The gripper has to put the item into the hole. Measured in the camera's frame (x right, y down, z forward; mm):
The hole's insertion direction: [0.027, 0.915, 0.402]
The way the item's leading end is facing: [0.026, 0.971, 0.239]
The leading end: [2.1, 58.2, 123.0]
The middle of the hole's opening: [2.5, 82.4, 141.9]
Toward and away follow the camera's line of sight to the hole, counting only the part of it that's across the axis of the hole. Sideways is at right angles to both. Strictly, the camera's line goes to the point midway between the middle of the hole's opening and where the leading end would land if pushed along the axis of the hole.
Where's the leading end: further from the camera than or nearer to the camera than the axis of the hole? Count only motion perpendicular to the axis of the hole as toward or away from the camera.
Nearer
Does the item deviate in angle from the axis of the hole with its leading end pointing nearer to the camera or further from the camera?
Nearer
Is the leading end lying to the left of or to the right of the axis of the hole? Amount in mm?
0.3 mm right
